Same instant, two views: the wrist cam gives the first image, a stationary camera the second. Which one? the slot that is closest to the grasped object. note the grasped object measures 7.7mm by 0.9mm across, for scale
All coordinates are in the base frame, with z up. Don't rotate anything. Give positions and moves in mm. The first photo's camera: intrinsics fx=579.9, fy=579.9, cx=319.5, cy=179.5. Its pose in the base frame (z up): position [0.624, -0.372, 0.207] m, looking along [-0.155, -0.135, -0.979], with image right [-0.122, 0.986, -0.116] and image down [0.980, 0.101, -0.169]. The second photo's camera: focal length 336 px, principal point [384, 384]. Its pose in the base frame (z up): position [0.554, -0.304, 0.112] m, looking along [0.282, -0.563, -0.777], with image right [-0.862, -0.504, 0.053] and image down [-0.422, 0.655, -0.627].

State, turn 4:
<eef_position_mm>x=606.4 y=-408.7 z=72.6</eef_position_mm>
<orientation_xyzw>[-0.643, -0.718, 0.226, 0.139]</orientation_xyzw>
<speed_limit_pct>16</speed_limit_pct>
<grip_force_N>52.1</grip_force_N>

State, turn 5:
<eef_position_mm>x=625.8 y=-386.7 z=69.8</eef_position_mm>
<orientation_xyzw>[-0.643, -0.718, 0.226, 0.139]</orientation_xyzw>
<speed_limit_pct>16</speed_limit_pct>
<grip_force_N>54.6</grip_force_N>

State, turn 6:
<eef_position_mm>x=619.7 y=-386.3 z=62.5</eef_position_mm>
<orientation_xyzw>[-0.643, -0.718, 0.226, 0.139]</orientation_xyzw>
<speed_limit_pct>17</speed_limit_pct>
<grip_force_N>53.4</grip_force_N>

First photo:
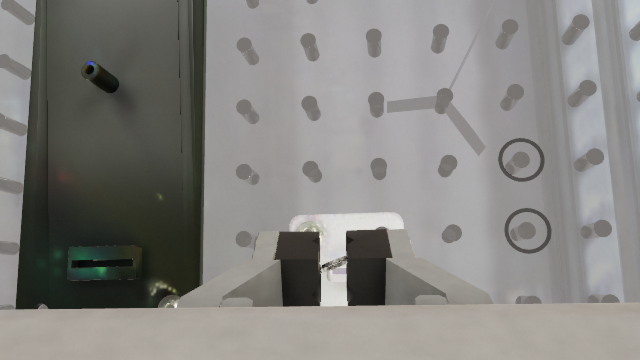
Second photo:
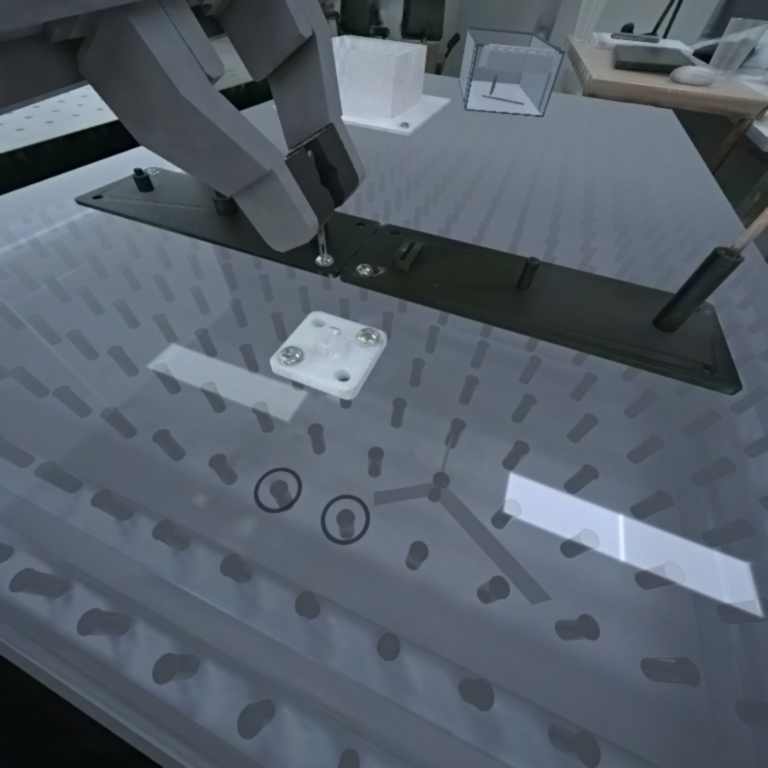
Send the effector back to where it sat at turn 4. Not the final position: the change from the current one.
x=-13.3 y=-22.4 z=10.1
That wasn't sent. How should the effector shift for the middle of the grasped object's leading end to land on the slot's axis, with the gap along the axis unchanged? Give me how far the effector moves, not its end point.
x=0.3 y=0.5 z=0.0
